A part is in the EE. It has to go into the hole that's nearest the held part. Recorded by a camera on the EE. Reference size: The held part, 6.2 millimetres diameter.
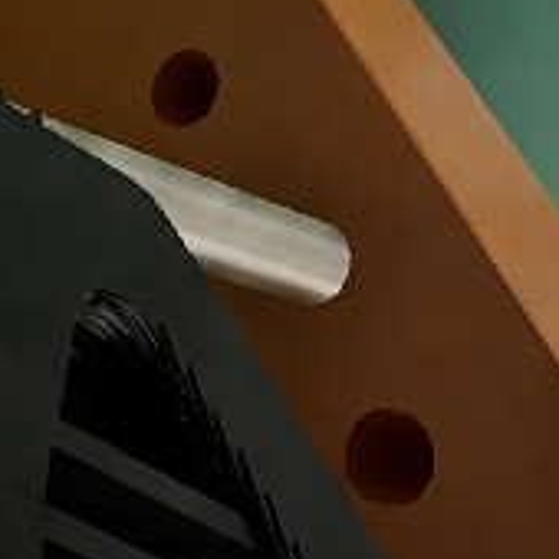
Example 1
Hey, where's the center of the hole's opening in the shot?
[388, 457]
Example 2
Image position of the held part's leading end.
[318, 264]
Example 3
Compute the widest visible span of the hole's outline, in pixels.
102
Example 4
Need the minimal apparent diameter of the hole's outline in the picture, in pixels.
88
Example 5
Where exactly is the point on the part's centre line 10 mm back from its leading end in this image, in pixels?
[237, 236]
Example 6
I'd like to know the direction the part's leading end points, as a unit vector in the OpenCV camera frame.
[0.69, 0.28, 0.67]
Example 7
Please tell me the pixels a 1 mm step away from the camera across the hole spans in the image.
11.4
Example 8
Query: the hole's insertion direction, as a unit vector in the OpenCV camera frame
[0.64, 0.26, 0.72]
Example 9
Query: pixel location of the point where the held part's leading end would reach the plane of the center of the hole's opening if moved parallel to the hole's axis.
[424, 299]
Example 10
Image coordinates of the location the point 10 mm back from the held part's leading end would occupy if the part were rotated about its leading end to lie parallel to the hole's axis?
[244, 240]
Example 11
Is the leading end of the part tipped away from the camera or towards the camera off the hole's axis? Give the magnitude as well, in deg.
4 degrees towards
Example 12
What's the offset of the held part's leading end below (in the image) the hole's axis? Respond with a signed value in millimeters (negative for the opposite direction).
-13
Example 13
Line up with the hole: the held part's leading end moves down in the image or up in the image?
down
